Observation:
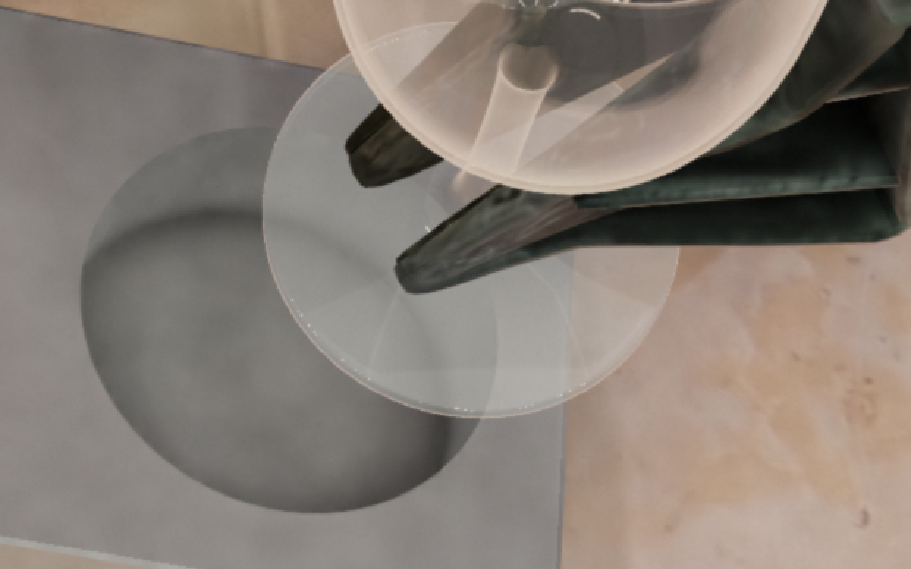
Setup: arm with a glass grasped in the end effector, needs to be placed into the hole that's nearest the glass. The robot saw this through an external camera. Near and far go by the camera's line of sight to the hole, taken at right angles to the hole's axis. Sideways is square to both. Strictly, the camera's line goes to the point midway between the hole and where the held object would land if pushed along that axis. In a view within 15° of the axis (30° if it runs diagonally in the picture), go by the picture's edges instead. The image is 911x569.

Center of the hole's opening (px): (291, 316)
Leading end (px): (471, 220)
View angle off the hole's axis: 30°
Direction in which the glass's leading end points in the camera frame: [-0.14, 0.33, 0.94]
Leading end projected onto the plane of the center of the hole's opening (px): (451, 252)
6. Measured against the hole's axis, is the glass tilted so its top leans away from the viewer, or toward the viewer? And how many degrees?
Toward, 11°
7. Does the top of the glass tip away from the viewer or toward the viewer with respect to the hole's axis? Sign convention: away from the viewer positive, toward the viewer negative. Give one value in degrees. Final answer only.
-11
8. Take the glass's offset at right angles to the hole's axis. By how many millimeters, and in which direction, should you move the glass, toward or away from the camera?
26 mm toward the camera
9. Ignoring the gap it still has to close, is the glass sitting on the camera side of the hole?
No
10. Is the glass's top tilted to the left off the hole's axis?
Yes
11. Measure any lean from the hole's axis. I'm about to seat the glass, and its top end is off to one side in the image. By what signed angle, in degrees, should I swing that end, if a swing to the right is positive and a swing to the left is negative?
4°
